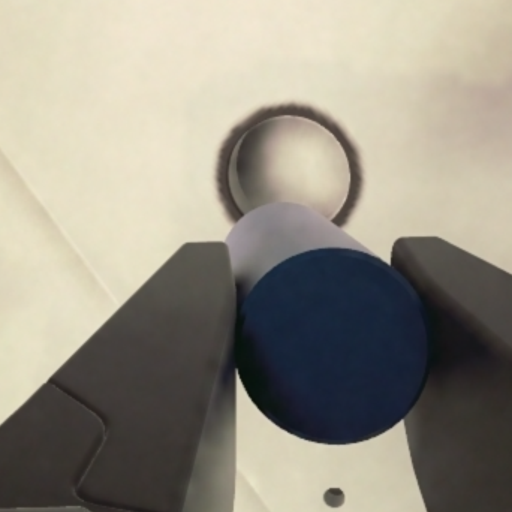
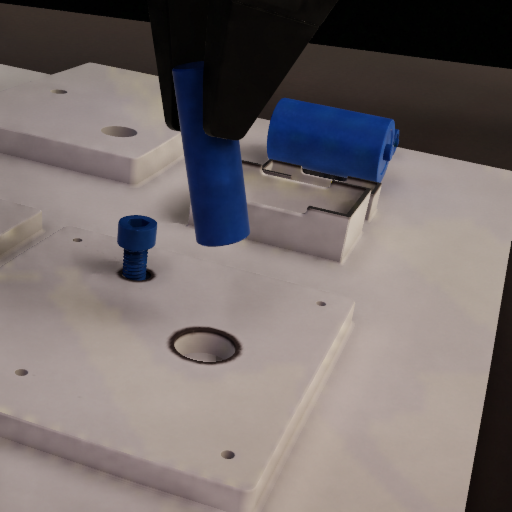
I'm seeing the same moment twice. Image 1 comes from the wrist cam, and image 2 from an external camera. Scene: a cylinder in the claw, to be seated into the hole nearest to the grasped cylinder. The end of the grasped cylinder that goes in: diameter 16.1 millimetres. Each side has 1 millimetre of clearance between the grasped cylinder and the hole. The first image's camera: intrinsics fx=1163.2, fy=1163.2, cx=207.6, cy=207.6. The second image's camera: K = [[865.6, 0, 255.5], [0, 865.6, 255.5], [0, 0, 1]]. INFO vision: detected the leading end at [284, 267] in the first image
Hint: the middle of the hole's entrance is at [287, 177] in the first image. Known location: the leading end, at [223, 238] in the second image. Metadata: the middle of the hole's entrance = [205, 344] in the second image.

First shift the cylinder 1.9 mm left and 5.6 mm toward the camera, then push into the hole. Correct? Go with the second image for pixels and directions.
Not yet. Tilt the cylinder's back end 13.4° right and 4.9° toward the camera, pivoting on its leading end. Then make that move, and guide it straight in.
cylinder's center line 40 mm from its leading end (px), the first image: [322, 327]
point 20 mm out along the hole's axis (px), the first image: [269, 206]
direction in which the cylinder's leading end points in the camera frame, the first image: [-0.02, -0.08, 1.00]
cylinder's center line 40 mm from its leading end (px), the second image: [205, 98]
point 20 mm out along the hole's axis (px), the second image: [211, 284]
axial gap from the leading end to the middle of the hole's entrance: 32.1 mm
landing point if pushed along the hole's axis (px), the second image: [212, 336]
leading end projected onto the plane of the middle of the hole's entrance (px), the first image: [311, 210]
